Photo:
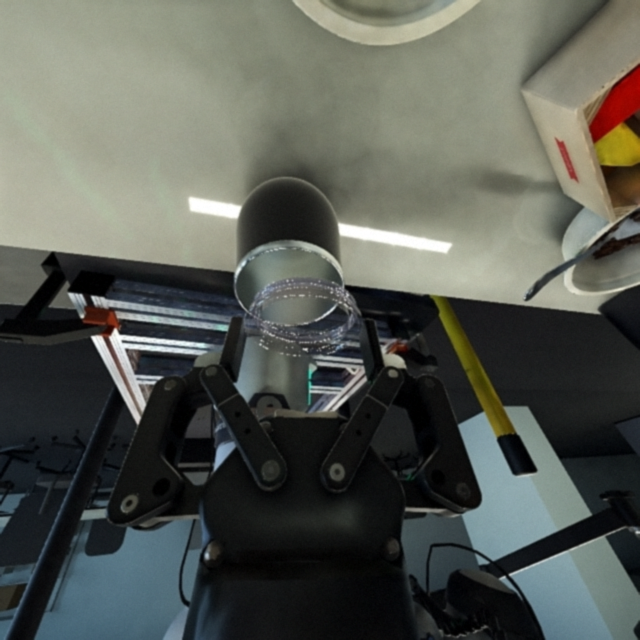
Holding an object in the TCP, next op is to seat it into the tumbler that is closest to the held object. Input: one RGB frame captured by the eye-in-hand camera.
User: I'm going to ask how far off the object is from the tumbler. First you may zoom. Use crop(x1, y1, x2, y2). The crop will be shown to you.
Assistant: crop(160, 150, 380, 370)
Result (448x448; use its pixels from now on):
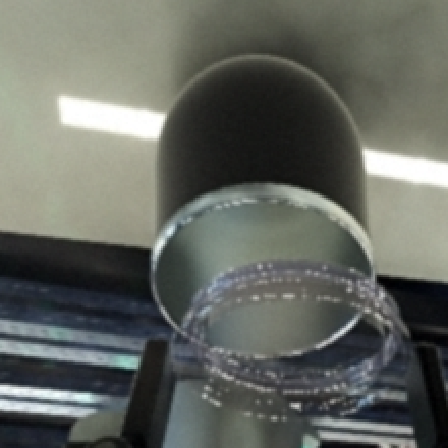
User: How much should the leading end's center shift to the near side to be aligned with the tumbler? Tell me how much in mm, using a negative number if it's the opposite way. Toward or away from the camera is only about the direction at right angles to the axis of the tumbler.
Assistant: 3.8
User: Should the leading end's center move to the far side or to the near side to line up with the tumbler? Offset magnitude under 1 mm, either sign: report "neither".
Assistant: Near side
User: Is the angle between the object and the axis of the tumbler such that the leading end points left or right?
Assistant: Right
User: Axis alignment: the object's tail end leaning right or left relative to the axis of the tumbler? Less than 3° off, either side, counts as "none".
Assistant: Left
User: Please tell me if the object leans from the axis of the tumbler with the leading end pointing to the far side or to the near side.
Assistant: Near side
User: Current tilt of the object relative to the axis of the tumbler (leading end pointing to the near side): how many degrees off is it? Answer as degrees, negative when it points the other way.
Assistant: 5
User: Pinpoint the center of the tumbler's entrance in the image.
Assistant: (265,291)
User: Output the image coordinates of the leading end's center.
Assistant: (294,326)
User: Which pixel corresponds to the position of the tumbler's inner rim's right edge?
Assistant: (370,286)
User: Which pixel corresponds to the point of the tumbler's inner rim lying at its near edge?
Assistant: (258,201)
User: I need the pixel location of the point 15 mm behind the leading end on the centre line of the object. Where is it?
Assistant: (293,363)
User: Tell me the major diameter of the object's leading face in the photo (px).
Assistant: 204 px
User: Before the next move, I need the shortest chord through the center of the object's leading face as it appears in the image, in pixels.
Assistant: 121 px
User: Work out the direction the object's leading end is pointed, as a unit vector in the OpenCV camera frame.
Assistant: [-0.01, -0.83, 0.56]
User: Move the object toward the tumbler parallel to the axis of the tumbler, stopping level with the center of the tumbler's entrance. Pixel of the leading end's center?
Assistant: (292,297)
